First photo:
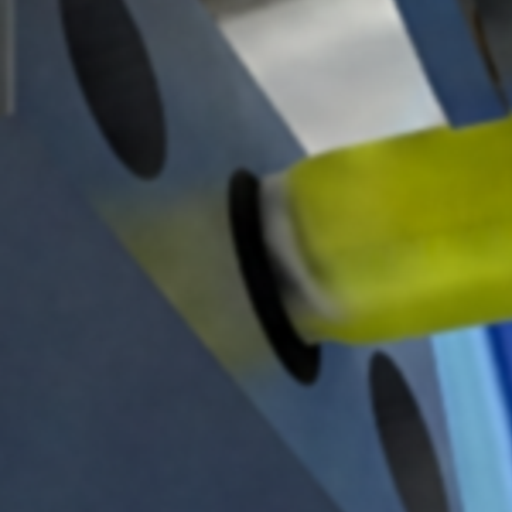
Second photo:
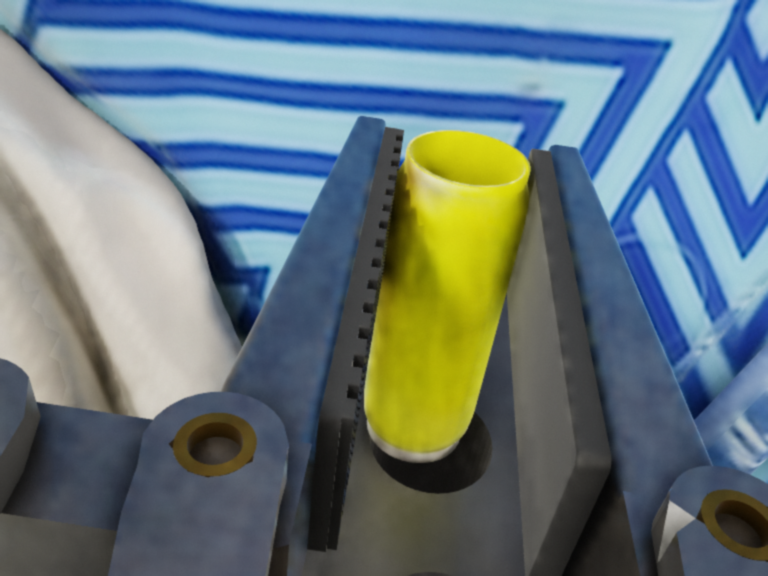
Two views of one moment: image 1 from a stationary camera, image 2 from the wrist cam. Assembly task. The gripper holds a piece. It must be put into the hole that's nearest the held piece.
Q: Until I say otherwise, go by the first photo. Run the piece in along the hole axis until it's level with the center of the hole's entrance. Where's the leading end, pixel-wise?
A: [281, 260]

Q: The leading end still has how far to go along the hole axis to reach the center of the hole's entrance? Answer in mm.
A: 0.8 mm

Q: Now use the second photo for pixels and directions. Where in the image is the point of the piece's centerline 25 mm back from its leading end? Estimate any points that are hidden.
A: [434, 326]

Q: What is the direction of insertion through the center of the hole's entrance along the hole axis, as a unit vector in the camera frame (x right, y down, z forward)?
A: [-0.10, 0.75, 0.65]

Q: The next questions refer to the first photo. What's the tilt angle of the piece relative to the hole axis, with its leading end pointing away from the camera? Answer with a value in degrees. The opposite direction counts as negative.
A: -3

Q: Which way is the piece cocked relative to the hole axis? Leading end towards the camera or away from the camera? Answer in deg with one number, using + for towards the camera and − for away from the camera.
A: 3

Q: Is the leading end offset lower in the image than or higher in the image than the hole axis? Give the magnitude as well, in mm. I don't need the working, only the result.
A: 1.3 mm higher

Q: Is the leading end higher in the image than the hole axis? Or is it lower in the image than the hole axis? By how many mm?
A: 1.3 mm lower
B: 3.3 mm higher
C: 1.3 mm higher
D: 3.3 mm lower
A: C

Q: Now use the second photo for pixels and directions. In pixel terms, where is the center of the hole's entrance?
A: [431, 439]

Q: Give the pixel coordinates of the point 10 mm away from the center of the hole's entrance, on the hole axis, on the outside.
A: [439, 405]

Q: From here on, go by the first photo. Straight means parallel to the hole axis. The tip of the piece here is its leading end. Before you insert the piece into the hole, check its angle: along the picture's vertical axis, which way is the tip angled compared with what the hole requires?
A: Up

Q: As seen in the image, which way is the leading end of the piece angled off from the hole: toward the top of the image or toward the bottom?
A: top

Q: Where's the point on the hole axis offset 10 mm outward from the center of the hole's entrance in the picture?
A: [363, 252]

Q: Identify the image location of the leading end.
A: [287, 258]

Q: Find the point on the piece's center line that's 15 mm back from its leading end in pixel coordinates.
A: [424, 231]

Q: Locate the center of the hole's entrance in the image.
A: [275, 274]

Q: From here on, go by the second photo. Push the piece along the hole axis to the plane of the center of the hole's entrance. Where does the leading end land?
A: [413, 428]

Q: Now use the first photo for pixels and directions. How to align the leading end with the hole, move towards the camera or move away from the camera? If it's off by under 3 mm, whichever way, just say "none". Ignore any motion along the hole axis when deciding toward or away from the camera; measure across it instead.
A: towards

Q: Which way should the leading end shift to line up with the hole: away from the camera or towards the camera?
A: towards

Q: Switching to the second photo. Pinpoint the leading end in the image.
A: [413, 425]

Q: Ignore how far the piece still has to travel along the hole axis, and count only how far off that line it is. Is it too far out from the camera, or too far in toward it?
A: Too far out from the camera, 1.7 mm.
